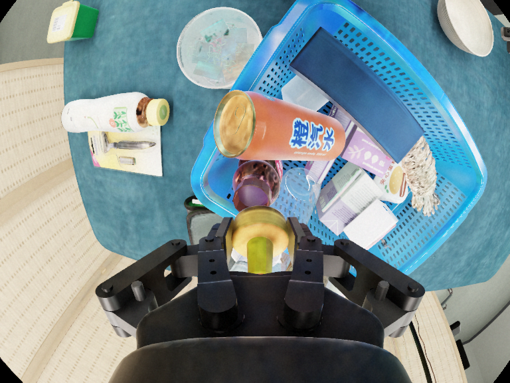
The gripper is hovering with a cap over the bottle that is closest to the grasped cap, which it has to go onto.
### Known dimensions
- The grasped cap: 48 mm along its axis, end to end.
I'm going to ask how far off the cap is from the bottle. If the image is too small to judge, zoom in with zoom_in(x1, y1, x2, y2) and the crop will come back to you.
zoom_in(180, 150, 330, 300)
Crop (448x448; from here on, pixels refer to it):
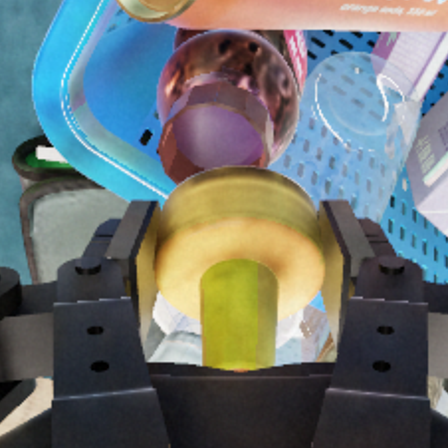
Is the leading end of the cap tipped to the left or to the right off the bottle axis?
left
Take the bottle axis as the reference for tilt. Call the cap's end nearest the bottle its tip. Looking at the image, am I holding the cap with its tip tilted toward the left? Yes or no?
Yes
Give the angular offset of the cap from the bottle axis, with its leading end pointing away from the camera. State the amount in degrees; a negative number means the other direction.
-8.0
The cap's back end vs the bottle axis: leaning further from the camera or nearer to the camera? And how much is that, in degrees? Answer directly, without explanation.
8.0° further
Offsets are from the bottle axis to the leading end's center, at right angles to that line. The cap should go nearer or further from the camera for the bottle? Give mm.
Further, 3.1 mm.
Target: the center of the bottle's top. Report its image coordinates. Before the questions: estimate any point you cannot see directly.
(212, 153)
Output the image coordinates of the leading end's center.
(239, 222)
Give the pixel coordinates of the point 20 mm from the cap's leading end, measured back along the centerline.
(239, 283)
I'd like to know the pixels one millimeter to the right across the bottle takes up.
3.2
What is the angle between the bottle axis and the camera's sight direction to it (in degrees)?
30.7
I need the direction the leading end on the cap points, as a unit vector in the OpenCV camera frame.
[0.02, -0.59, 0.81]
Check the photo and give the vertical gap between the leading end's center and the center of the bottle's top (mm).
36.0
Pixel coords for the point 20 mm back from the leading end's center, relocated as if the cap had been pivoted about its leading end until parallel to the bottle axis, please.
(229, 273)
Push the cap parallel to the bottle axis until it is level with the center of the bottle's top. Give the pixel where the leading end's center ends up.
(251, 153)
